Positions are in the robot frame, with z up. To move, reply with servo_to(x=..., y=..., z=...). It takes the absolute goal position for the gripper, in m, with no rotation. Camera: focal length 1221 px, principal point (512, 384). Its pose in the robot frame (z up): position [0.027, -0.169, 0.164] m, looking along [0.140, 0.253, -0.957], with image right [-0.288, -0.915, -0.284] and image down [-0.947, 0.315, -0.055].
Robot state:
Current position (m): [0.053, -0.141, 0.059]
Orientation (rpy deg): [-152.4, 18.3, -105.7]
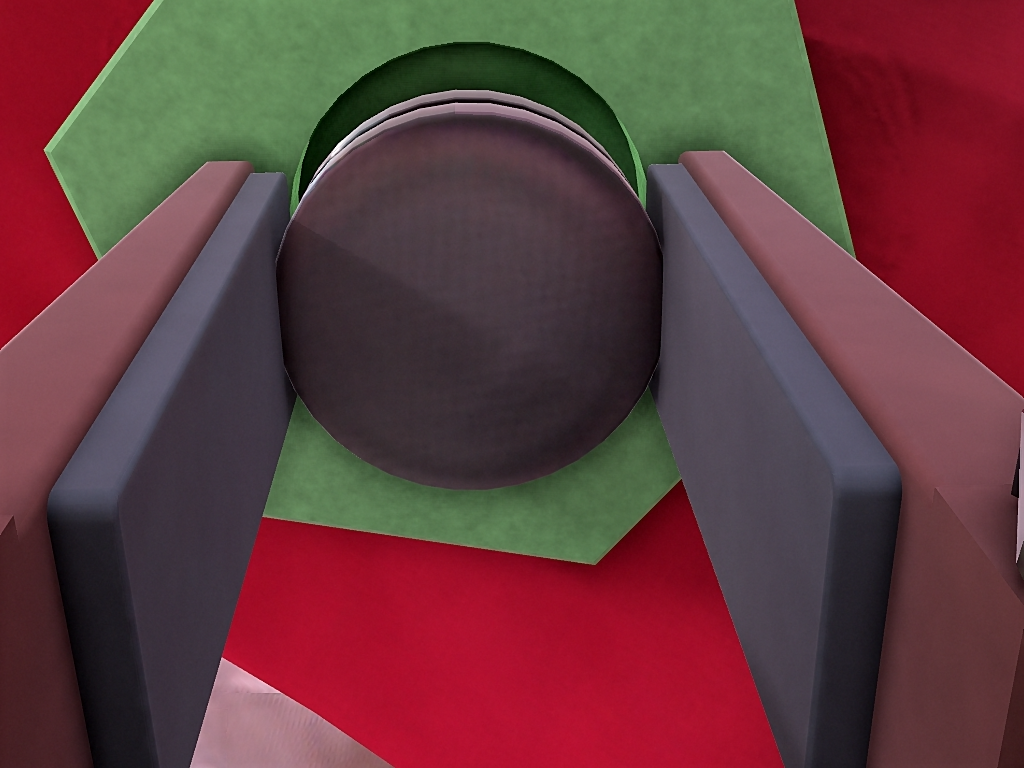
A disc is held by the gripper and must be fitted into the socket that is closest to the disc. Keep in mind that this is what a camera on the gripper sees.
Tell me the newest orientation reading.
[-152.4, 18.3, -105.7]
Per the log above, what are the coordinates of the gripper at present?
[0.053, -0.141, 0.059]
